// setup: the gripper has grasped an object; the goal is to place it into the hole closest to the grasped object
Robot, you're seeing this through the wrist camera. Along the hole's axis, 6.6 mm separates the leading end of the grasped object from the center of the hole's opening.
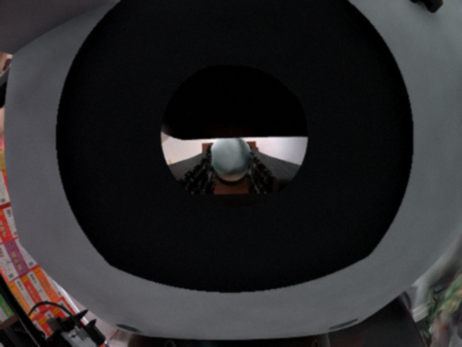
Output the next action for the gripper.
Tilt the object's rear end 3° down in the image, pivoting on its leading end. Shift the object 2 mm down in the image. Then slide it straight in.
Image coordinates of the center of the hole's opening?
[231, 168]
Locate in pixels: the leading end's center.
[231, 163]
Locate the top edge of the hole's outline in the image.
[231, 150]
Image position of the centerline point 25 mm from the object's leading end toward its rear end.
[230, 154]
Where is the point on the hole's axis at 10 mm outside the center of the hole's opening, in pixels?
[231, 165]
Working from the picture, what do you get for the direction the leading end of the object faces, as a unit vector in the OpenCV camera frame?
[0.02, 0.17, 0.99]
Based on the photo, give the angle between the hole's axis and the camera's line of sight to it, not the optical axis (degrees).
8°
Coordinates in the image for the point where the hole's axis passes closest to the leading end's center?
[231, 166]
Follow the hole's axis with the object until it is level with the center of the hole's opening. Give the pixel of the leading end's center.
[231, 165]
